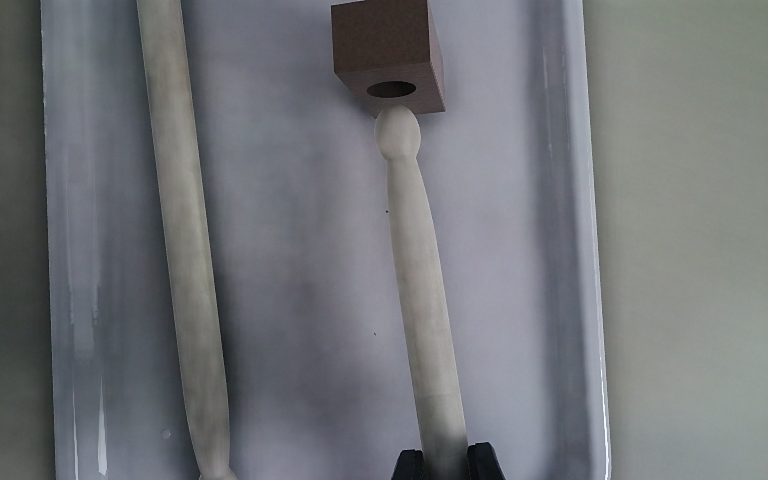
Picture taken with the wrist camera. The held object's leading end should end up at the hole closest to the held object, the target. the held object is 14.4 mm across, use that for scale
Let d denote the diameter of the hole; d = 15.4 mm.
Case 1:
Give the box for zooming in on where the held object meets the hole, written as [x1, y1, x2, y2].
[280, 70, 480, 270]
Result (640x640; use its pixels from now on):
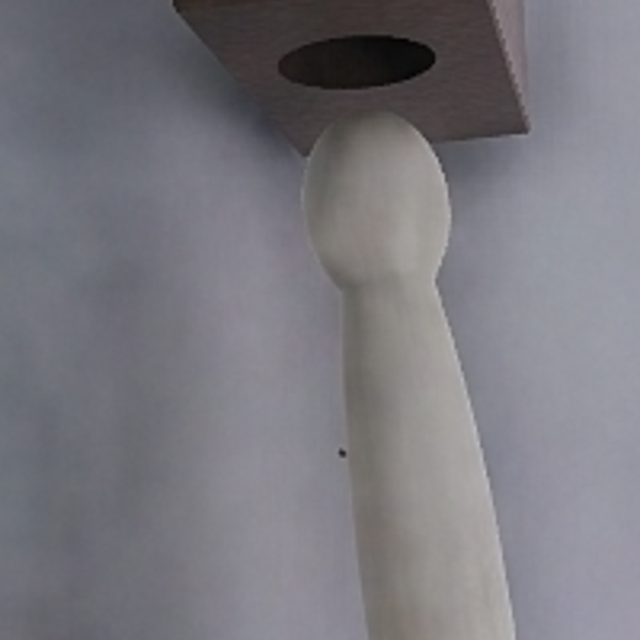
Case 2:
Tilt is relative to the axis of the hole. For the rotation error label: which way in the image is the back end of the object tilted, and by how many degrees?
Right, 6°
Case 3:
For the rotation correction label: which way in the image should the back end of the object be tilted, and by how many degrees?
Left, 6°
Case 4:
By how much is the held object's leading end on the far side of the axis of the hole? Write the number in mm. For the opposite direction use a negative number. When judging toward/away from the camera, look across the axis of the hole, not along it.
2
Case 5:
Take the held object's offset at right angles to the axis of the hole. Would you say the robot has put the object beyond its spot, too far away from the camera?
Yes
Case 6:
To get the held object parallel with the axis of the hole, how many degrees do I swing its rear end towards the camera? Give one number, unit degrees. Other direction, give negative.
-1
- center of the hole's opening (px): (356,63)
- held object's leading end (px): (360,111)
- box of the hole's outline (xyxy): [277, 35, 436, 89]
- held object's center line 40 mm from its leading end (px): (422,513)
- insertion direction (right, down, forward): [-0.05, -1.00, 0.03]
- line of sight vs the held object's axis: 72°
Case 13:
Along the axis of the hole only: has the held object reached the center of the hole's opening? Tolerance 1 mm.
no
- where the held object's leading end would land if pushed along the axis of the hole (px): (358,71)
